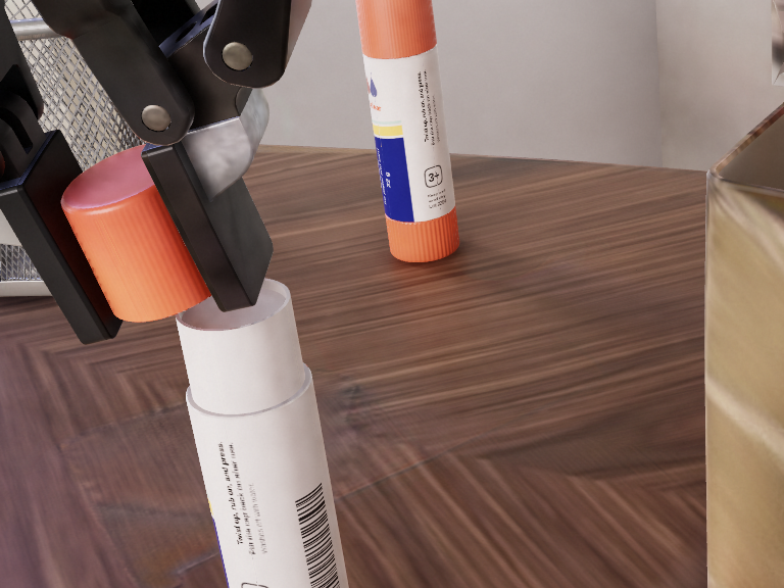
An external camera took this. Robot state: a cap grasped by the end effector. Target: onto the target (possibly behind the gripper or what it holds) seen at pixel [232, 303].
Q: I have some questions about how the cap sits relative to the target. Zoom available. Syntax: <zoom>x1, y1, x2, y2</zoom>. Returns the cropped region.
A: <zoom>20, 80, 390, 450</zoom>
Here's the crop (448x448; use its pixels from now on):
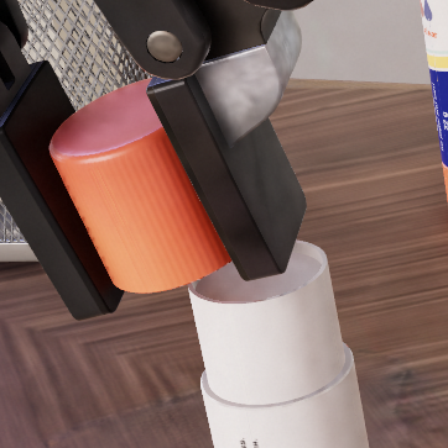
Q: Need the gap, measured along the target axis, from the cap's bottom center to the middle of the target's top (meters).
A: 0.007
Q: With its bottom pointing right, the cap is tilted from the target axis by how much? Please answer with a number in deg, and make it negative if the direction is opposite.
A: +12
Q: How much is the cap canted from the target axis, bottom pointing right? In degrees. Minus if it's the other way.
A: +12
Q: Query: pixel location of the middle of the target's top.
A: (257, 270)
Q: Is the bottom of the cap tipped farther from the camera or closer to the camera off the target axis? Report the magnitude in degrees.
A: 2° farther
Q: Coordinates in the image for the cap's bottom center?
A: (187, 246)
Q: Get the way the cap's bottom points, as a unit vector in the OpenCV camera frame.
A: [0.31, 0.82, 0.48]
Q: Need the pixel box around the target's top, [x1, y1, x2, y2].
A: [187, 238, 327, 304]
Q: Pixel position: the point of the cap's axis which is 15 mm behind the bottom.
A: (151, 169)
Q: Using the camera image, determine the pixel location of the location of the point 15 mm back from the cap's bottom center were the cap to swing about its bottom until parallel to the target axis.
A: (169, 163)
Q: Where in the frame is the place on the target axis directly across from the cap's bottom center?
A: (249, 230)
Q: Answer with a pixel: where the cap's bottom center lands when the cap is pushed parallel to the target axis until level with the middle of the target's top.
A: (195, 286)
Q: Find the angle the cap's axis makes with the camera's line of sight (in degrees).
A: 65
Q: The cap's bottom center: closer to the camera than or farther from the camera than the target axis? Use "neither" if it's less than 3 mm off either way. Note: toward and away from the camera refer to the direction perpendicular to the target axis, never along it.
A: neither
